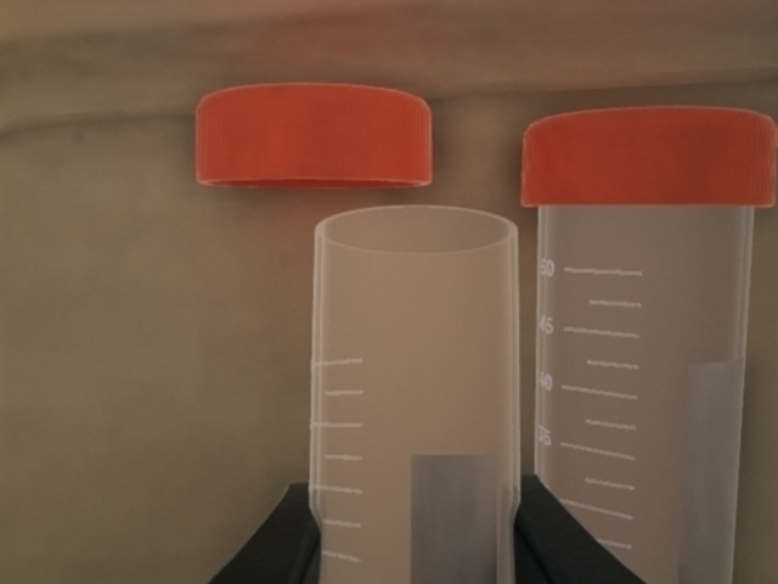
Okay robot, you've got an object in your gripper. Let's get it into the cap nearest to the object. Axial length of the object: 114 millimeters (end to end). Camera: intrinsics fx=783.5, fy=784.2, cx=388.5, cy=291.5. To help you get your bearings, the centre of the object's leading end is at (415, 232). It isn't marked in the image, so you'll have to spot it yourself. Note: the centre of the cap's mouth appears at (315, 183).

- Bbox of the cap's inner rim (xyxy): [207, 178, 421, 187]
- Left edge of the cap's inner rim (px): (208, 183)
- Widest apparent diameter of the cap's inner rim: 214 px
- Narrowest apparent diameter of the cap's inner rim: 9 px
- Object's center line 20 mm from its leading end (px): (415, 367)
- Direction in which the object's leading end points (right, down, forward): [0.01, -0.99, 0.17]
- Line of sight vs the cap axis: 87.6°
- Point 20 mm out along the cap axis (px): (316, 315)
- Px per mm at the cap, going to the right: 6.6
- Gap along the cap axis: 7.3 mm
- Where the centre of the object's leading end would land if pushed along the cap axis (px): (416, 183)
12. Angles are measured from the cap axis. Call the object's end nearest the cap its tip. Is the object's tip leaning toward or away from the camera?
It's leaning away from the camera.
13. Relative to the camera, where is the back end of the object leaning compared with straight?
Toward the camera
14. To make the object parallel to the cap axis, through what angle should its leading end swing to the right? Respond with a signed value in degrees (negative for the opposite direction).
-1.1
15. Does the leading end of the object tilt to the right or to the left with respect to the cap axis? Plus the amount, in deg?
1.1° right
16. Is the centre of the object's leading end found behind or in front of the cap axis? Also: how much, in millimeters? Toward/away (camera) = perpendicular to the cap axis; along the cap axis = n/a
Can't tell exactly from this view: somewhere between 12.0 mm in front and 1.0 mm in front. A closer look or another angle would help.
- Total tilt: 15.2°
